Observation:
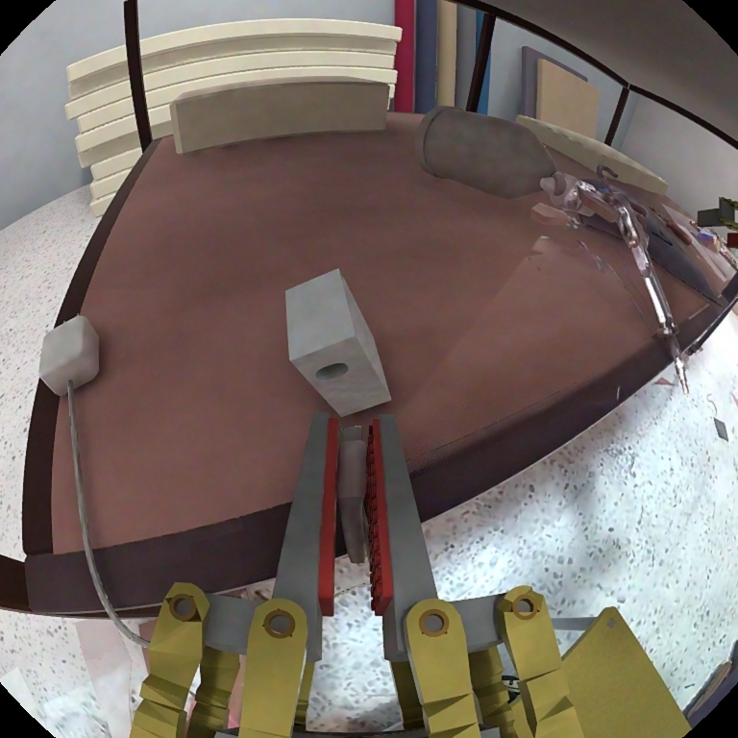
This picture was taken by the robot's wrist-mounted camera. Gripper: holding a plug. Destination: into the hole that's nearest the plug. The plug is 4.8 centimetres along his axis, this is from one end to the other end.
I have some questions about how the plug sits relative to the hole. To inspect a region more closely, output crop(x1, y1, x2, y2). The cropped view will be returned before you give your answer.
crop(250, 300, 510, 560)
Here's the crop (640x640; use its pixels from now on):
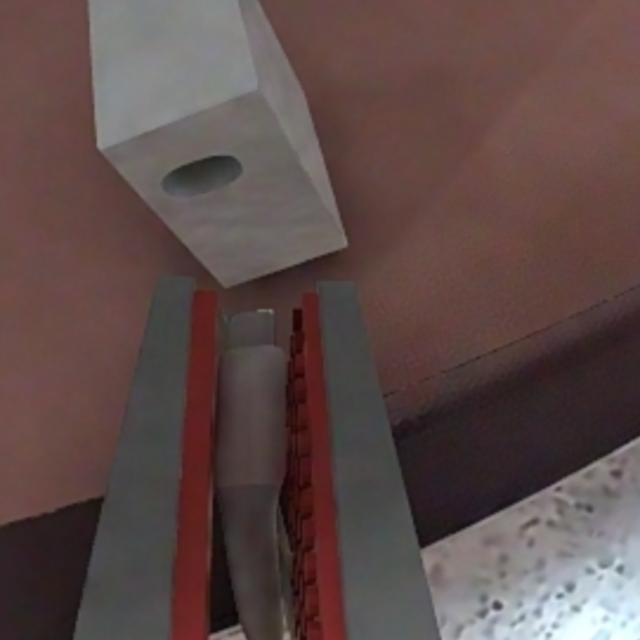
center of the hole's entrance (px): (201, 177)
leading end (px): (252, 313)
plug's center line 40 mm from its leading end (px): (254, 586)
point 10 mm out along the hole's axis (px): (211, 229)
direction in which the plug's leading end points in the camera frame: [-0.03, -0.80, 0.60]
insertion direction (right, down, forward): [-0.20, -0.79, 0.58]
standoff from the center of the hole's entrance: 23 mm

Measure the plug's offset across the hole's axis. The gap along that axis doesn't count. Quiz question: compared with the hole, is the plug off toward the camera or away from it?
Away from it

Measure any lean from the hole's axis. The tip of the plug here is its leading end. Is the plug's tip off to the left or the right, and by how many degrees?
The right, 10°

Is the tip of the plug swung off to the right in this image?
Yes.

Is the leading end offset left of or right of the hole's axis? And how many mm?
right, 4 mm

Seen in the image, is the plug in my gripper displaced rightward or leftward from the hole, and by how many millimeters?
Rightward, 4 mm

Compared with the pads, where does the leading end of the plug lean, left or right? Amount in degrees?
left, 1°
